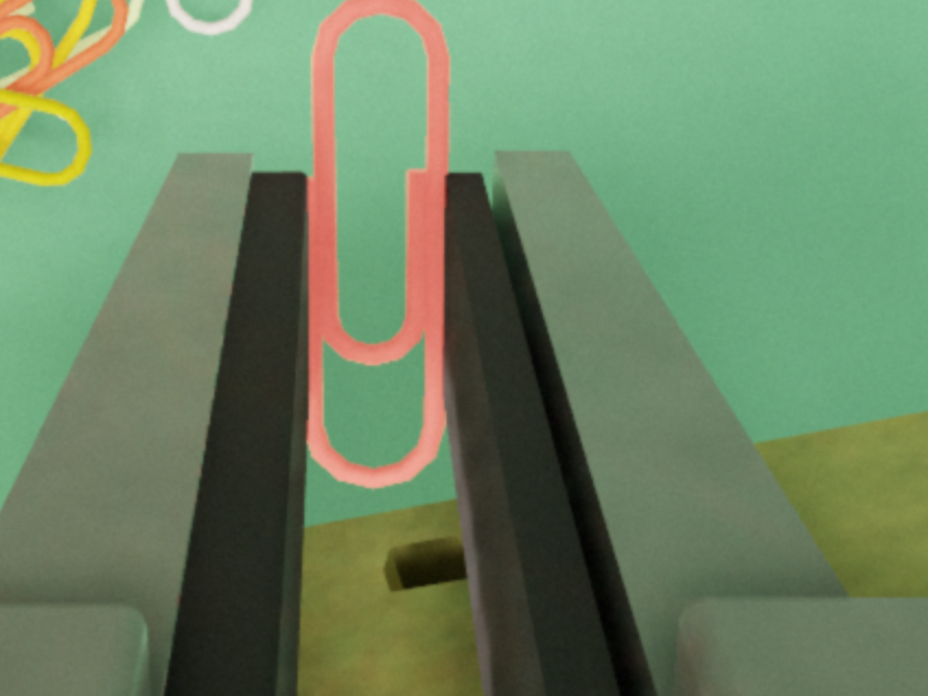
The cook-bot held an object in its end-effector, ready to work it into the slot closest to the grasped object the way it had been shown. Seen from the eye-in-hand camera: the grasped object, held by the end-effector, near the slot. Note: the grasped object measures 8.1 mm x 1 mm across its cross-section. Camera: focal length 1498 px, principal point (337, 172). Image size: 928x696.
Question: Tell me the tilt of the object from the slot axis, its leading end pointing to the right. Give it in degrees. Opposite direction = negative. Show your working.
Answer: Leading end at (374, 488)
20 mm back along its center line: (372, 135)
If it were straight, that would be at (273, 184)
The difference has a component of 109.8 px to the right
At about 19.44 px/mm, that's 109.8 / 19.44 = 5.6 mm
Its rear end leans asin(5.6 / 20) = 16° that way, so its leading end points to the left
Answer: -16
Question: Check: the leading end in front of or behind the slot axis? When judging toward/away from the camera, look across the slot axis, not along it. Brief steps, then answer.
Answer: Leading end at (374, 488), slot at (473, 554)
Gap along the axis ≈ 6.1 mm
Pushed straight in, it lands at (400, 568)
Its miss has a component of 9.2 px away from the viewer
Scale that way ≈ 12.06 px/mm
Offset = 9.2 / 12.06 = 0.8 mm
Answer: Behind
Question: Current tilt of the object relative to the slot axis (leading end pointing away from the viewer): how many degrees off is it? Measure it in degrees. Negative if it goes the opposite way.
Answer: -15
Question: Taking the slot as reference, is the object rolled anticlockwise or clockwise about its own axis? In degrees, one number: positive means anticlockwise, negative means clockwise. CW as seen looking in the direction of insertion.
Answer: +3
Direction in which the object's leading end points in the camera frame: [0.01, 0.98, 0.20]
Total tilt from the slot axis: 22 degrees
